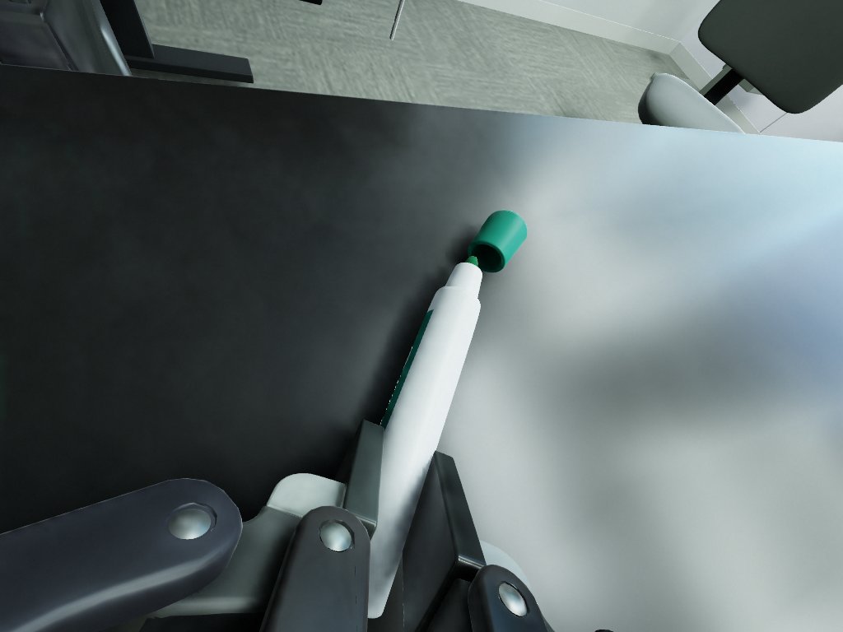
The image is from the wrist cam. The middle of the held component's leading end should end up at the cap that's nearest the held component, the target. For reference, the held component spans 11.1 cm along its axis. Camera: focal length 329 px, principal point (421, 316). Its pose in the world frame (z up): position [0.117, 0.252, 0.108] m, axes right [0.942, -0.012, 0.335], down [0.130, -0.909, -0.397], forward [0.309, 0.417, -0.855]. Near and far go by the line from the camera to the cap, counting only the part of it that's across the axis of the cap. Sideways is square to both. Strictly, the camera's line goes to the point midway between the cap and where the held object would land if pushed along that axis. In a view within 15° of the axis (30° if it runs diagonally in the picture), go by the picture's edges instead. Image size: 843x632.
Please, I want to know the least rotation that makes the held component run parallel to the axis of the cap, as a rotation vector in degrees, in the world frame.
[-1, 1, -15]
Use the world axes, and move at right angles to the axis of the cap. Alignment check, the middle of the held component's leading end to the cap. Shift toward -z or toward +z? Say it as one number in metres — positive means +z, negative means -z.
-0.0017
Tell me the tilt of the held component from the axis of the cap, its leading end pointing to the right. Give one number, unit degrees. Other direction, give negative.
-15
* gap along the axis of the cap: 0.0063 m
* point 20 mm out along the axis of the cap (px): (462, 288)
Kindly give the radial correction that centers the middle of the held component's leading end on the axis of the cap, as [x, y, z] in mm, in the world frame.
[3.1, -2.2, -1.7]
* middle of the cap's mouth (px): (485, 257)
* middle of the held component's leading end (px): (473, 258)
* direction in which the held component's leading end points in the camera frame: [0.34, -0.82, 0.46]
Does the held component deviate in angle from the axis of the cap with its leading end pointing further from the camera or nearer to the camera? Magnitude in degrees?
nearer, 3°
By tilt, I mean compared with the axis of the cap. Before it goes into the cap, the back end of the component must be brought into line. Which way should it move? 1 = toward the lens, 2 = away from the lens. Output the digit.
1
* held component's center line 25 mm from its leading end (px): (454, 309)
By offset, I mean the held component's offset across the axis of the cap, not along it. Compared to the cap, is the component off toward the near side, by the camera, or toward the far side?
Toward the near side, 1.9 mm.
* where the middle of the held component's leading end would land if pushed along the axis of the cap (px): (480, 249)
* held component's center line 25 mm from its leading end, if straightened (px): (440, 298)
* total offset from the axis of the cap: 0.0042 m
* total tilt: 15°
